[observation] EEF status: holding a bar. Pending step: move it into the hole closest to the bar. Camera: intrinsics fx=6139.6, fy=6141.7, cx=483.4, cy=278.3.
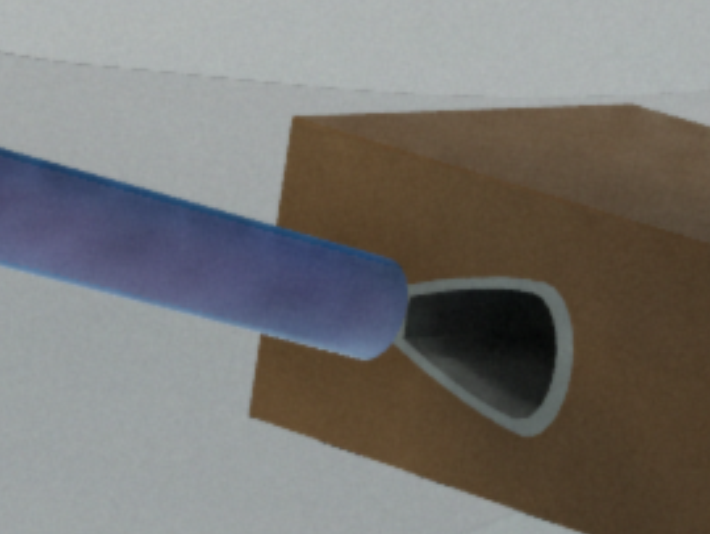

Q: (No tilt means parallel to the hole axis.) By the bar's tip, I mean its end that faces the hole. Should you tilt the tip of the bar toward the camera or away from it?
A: toward

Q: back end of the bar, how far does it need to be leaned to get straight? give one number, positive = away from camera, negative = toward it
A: +10°

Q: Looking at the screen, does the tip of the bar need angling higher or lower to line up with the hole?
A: Higher

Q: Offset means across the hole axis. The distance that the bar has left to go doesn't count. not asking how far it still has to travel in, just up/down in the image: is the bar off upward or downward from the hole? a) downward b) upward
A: b

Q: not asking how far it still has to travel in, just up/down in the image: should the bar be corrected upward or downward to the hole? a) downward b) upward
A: a

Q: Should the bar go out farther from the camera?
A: Yes

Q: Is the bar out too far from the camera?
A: No

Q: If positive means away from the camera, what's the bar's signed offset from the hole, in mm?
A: -1.5 mm
